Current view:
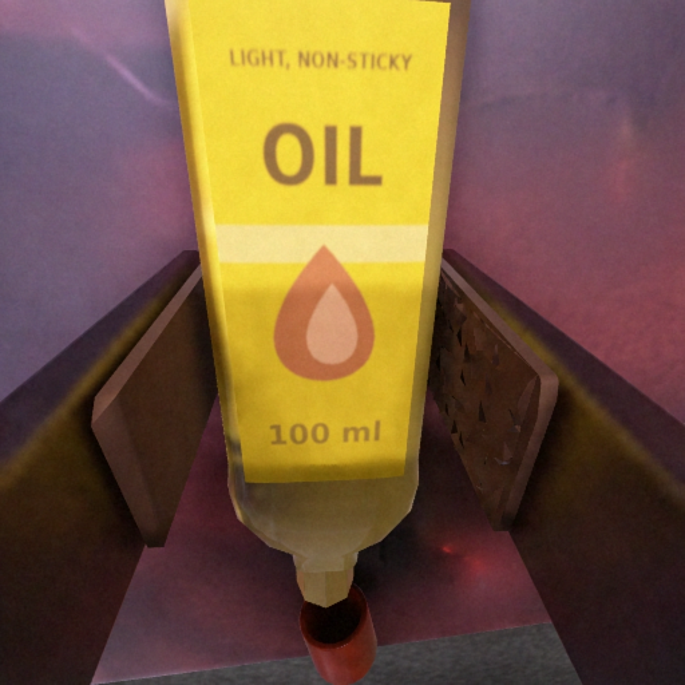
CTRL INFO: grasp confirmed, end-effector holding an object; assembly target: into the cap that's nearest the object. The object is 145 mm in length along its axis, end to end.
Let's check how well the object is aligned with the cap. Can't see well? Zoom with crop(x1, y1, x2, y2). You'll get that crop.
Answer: crop(180, 350, 510, 680)
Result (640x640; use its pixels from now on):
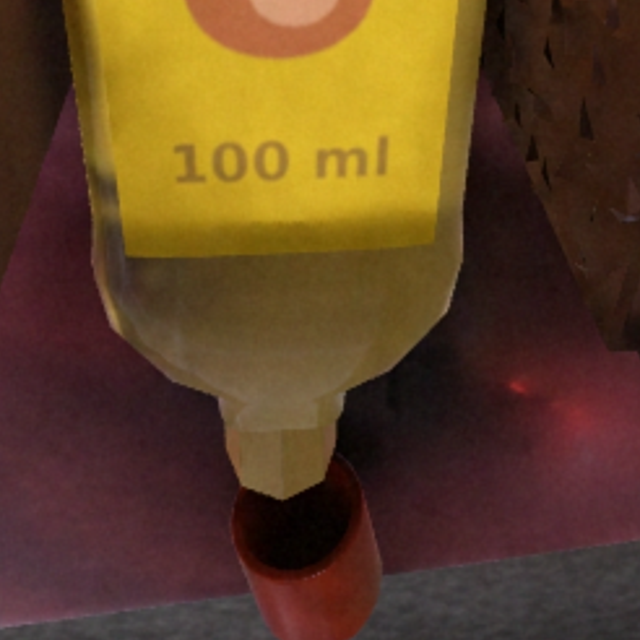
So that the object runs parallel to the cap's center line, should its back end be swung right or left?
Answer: left
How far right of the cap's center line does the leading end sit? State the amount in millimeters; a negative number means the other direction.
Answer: 1
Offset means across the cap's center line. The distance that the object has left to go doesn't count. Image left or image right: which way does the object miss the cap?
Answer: Image right
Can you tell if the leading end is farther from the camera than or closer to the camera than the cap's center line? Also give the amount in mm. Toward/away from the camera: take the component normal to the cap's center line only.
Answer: farther, 1 mm
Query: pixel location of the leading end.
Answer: (281, 444)
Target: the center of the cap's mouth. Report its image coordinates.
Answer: (295, 506)
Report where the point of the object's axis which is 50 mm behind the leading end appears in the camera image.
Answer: (278, 164)
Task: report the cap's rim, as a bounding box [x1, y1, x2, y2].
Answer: [239, 450, 352, 570]
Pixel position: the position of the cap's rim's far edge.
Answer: (279, 455)
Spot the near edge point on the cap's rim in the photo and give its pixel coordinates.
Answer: (314, 564)
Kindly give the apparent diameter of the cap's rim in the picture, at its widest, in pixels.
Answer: 125 px
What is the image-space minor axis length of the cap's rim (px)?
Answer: 107 px
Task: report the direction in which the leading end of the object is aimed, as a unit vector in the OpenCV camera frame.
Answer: [-0.01, 0.91, 0.42]
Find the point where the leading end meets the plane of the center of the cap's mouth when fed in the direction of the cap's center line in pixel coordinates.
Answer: (297, 495)
